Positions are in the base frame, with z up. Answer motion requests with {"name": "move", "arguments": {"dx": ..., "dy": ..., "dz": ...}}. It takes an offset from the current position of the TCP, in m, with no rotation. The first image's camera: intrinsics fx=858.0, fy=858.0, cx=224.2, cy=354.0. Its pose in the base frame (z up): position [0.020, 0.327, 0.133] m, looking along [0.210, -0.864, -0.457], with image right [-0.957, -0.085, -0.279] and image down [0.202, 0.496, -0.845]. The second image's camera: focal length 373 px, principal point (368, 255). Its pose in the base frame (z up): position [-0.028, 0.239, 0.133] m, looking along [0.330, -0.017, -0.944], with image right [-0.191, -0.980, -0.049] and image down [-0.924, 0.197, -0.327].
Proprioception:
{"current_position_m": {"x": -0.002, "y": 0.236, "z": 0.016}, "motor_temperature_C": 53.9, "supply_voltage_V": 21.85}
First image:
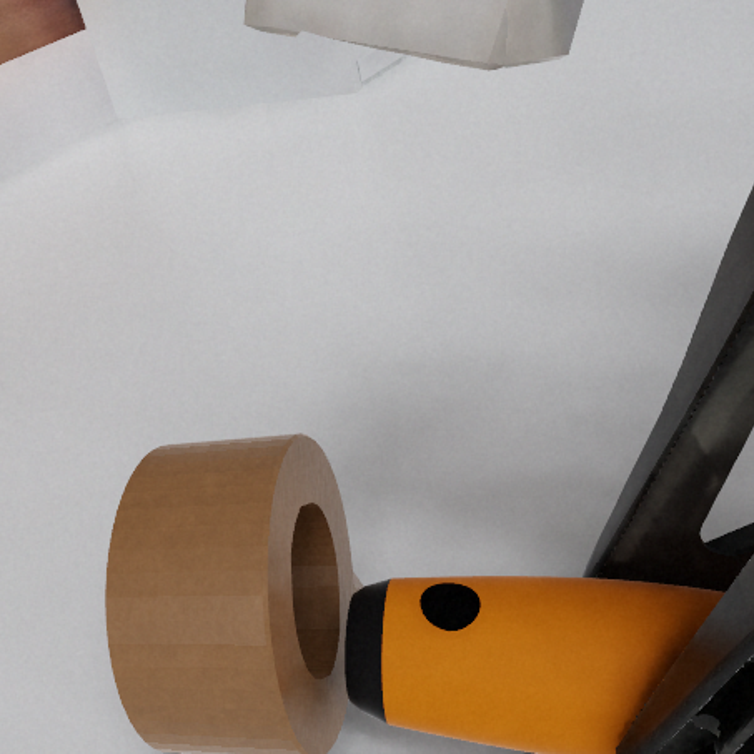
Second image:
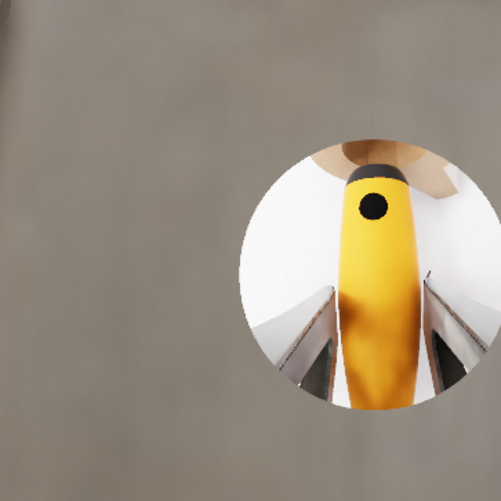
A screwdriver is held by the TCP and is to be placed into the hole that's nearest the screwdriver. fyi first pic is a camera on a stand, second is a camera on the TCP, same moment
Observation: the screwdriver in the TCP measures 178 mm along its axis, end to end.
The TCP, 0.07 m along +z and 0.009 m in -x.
{"name": "move", "arguments": {"dx": -0.009, "dy": 0.000, "dz": 0.070}}
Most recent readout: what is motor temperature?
53.9 C
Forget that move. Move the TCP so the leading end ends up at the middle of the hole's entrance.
{"name": "move", "arguments": {"dx": 0.003, "dy": -0.004, "dz": 0.010}}
